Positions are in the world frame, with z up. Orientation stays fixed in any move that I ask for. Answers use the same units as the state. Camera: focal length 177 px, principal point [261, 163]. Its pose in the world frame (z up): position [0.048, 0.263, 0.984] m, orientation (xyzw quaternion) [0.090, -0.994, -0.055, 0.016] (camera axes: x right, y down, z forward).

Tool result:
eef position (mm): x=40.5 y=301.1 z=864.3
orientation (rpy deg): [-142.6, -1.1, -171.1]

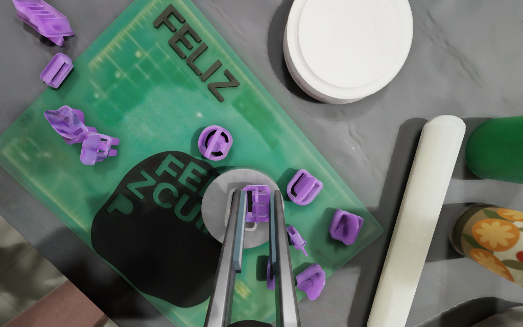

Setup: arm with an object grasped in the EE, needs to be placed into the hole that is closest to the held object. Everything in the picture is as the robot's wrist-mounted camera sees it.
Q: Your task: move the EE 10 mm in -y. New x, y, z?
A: x=40.5 y=291.1 z=864.3

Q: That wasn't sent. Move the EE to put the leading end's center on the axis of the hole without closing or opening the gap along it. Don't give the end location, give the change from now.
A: x=9.8 y=12.3 z=0.0

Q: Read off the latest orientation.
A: [-142.6, -1.1, -171.1]
